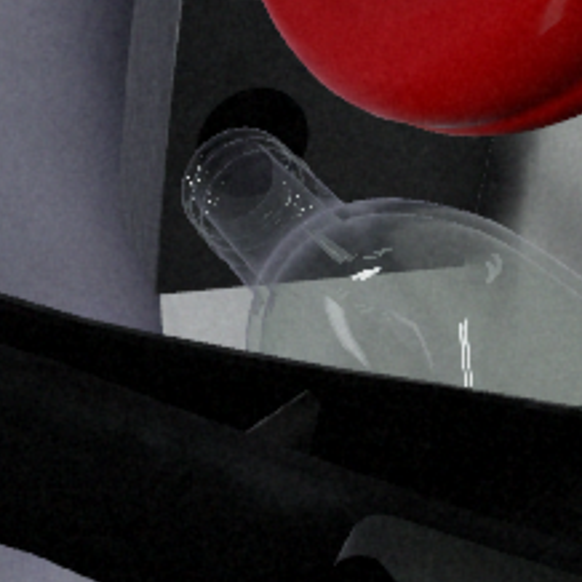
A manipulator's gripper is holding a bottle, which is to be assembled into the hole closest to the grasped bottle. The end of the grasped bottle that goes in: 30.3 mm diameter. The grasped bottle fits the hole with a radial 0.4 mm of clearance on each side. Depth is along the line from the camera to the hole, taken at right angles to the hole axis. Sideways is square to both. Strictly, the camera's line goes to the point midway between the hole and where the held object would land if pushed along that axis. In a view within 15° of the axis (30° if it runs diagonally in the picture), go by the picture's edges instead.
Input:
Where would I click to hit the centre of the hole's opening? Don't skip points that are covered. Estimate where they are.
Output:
[253, 143]

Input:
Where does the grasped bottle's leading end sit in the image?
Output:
[233, 179]

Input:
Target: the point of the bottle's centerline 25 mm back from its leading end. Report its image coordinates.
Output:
[275, 224]

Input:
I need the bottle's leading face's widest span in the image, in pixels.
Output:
117 px

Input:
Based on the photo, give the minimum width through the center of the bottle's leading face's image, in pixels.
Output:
93 px

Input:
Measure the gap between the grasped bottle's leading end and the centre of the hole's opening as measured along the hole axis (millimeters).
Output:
10.9 mm

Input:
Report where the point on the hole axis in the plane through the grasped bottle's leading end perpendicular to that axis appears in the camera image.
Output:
[266, 160]

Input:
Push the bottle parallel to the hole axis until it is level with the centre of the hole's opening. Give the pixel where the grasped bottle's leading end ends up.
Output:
[220, 161]

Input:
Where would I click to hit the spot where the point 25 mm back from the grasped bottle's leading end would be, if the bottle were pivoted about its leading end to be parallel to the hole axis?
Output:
[264, 225]

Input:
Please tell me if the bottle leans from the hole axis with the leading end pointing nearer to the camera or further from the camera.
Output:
Nearer

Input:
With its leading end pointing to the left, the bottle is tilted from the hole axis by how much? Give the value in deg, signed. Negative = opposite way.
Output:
5
